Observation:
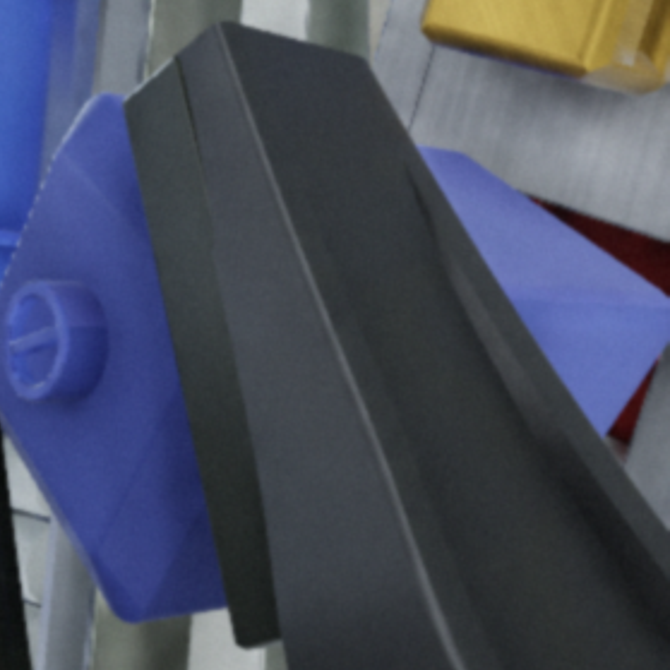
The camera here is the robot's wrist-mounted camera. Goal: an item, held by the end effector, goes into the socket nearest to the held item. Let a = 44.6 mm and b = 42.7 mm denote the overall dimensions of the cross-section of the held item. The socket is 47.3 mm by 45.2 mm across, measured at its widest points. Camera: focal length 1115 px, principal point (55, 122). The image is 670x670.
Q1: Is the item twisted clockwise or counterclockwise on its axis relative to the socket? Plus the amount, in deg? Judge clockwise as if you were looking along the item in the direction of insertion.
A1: 13.7° clockwise
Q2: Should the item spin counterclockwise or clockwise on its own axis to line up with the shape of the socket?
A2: counterclockwise
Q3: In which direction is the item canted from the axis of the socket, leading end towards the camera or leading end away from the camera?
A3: towards
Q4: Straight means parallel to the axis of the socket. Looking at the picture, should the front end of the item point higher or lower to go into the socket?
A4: higher
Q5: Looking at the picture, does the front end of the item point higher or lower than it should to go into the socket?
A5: lower
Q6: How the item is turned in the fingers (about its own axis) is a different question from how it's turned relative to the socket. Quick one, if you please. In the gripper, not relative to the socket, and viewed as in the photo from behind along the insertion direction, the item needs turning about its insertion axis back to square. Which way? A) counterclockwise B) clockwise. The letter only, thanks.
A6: B
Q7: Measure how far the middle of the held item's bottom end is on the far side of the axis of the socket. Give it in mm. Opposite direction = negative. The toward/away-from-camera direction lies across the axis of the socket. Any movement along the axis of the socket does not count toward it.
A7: -2.8
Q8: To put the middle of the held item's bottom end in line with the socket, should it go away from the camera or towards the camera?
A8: away
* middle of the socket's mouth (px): (489, 343)
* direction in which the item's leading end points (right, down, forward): [0.82, 0.12, 0.56]
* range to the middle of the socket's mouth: 18.7 cm
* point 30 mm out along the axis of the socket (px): (395, 361)
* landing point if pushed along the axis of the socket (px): (507, 340)
